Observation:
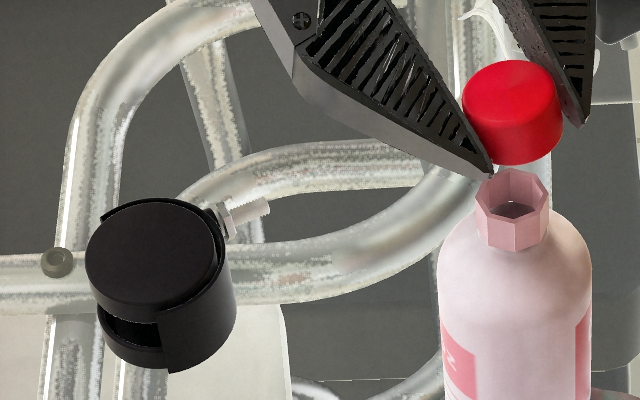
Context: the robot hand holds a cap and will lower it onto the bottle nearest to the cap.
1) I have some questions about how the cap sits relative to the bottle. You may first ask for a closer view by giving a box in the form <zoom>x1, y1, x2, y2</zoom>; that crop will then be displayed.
<zoom>410, 60, 640, 290</zoom>
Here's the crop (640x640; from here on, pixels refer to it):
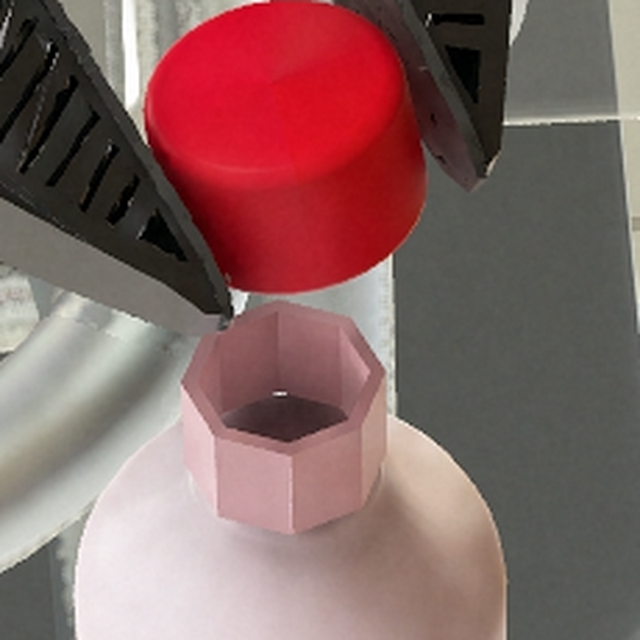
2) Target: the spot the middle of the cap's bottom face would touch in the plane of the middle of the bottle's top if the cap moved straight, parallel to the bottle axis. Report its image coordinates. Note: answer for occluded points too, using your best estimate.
(302, 391)
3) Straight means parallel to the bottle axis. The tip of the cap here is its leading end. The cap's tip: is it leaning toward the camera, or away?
toward
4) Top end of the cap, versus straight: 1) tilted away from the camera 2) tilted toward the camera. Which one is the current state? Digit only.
1
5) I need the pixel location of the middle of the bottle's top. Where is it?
(285, 376)
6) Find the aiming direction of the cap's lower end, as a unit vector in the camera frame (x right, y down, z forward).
[0.20, 0.67, 0.72]
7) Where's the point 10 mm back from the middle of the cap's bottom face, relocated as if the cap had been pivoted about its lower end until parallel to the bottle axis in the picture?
(293, 130)
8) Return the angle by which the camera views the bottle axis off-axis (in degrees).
39.9
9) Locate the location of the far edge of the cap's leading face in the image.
(293, 110)
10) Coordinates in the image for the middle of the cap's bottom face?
(296, 205)
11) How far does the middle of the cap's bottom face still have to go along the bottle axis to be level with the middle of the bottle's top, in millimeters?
26 mm
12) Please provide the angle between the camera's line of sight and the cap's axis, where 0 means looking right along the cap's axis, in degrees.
44.7
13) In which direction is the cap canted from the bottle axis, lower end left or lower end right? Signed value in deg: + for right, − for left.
6.7
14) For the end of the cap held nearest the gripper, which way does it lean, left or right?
left
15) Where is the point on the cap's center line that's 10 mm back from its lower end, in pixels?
(280, 127)
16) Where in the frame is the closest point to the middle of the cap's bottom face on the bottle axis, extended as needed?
(277, 190)
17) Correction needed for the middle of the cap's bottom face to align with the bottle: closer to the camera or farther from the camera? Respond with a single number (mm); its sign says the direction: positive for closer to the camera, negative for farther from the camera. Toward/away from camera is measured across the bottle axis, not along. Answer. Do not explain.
-2
